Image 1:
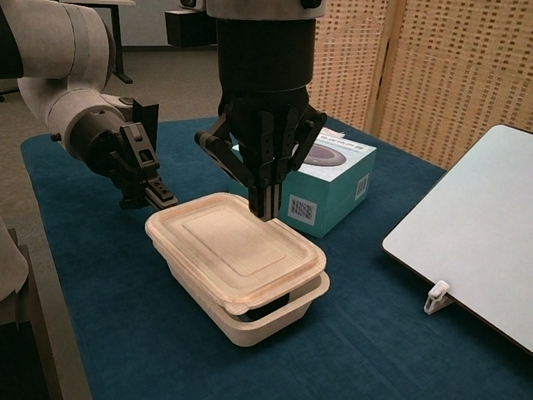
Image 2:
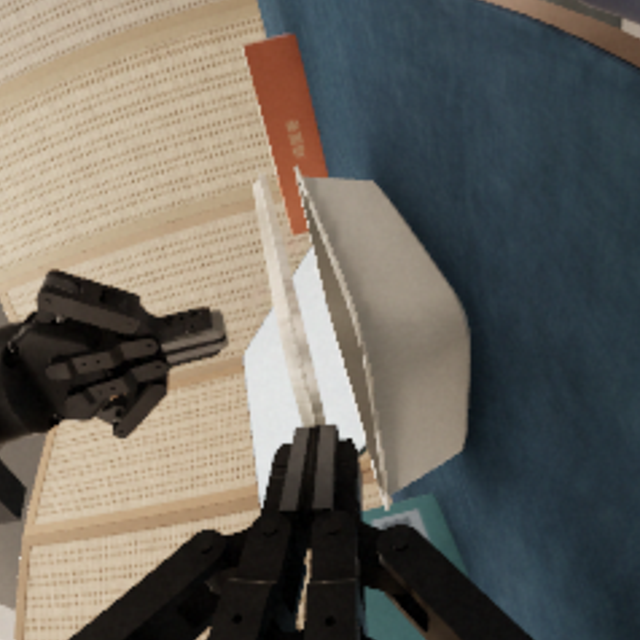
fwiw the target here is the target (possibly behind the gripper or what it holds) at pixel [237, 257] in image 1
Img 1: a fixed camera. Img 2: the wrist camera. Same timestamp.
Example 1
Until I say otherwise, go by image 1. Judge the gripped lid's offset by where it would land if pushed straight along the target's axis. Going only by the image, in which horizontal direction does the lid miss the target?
Leftward

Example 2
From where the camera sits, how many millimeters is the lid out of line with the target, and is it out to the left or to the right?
7 mm, to the left

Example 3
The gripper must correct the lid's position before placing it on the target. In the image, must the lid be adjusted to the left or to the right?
To the right

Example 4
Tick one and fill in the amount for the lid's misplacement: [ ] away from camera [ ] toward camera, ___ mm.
Away from camera, 2 mm

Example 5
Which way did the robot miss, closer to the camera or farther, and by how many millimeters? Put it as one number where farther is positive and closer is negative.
+2 mm

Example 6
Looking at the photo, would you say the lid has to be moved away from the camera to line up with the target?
No
